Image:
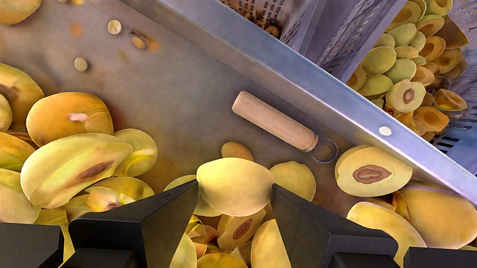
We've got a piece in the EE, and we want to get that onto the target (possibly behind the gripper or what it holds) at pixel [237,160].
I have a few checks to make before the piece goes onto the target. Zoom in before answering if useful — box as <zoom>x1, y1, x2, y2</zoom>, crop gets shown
<zoom>180, 130, 290, 240</zoom>
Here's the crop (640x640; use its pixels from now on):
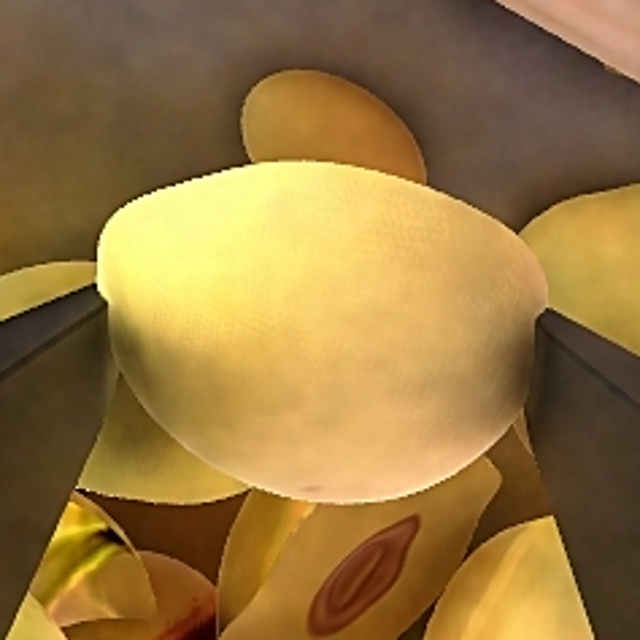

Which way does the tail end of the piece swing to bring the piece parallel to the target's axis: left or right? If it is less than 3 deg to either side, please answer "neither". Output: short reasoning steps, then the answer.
Leading end at (328, 284)
20 mm back along its center line: (324, 419)
If it were straight, that would be at (328, 362)
The difference has a component of 4.0 px left
At about 7.48 px/mm, that's 4.0 / 7.48 = 0.5 mm
Its tail end leans asin(0.5 / 20) = 1° that way, so its leading end points right
Answer: neither

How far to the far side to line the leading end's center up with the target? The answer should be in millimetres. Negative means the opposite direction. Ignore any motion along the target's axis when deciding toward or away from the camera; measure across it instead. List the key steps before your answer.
Leading end at (328, 284), target at (332, 177)
Gap along the axis ≈ 33.8 mm
Pushed straight on, it lands at (328, 193)
Its miss has a component of 15.6 px to the far side
Scale that way ≈ 4.97 px/mm
Offset = 15.6 / 4.97 = 3.1 mm
Answer: -3.1

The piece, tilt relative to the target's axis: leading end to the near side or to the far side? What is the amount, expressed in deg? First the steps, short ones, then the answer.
If it were straight, the piece would be seen about 29° from end-on
It's seen about 62° from end-on
Its tail end leans 62 - 29 = 33° to the far side, so its leading end points to the near side
Answer: near side, 33 deg

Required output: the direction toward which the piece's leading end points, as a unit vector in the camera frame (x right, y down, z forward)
[0.01, -0.72, 0.69]

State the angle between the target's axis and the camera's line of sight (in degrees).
23 deg
